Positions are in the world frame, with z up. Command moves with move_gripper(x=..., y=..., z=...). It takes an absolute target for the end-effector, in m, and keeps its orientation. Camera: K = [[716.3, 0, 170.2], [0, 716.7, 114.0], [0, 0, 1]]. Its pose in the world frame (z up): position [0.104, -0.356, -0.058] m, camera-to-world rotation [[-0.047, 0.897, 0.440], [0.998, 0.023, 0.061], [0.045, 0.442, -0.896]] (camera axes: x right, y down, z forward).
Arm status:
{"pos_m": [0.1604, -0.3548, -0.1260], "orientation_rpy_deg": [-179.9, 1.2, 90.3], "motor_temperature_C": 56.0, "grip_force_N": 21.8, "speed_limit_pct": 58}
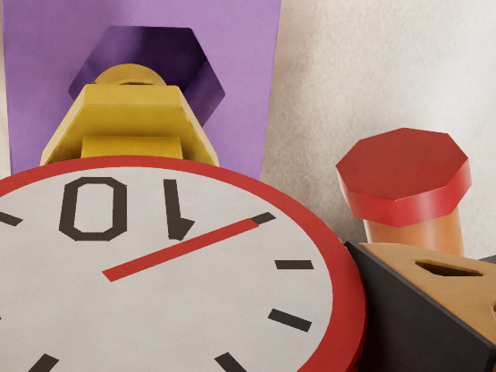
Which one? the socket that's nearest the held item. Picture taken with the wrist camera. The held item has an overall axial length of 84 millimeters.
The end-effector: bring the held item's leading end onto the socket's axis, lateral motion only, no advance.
move_gripper(x=0.1602, y=-0.3515, z=-0.1260)
